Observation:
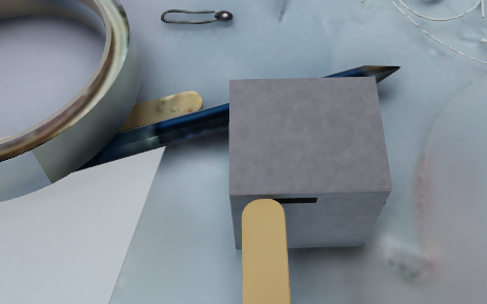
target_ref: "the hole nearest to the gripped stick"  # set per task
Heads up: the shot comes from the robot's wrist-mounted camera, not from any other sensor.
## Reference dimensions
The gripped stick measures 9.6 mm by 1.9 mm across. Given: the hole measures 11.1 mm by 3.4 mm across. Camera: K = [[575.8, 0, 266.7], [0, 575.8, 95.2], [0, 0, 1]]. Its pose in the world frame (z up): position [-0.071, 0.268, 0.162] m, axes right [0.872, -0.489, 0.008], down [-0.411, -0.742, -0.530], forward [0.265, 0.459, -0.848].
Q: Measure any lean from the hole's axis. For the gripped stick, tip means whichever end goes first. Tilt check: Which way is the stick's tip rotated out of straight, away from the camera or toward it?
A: The tip is rotated 6° away from the camera.
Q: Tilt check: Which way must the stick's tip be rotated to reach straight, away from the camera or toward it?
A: The tip must be rotated 6° toward the camera.
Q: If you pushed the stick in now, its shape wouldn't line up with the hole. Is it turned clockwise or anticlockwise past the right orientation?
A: It's turned anticlockwise past it.
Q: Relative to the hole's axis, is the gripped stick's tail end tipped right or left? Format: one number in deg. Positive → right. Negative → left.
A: 1
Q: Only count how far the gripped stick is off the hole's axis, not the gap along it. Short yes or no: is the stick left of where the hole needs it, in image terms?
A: Yes
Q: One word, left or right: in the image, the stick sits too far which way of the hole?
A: left
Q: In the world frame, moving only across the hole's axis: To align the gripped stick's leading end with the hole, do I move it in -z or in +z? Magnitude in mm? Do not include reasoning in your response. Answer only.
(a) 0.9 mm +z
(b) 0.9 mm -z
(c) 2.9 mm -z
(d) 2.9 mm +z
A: c
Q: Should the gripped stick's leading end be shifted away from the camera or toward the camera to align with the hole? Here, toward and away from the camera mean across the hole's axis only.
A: Away
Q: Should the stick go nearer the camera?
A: No
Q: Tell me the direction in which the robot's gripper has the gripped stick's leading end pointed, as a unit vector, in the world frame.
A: [0.45, 0.88, -0.11]
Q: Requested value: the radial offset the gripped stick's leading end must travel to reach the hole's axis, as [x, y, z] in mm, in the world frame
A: [6.3, -3.3, -2.9]
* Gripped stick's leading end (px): (262, 200)
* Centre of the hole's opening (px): (293, 200)
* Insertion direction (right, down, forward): [-0.03, -0.85, 0.53]
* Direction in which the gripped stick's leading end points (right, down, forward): [-0.04, -0.79, 0.62]
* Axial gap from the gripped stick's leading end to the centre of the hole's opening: 0.9 mm
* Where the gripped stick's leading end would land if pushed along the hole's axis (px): (262, 196)
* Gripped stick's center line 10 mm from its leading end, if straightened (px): (264, 244)
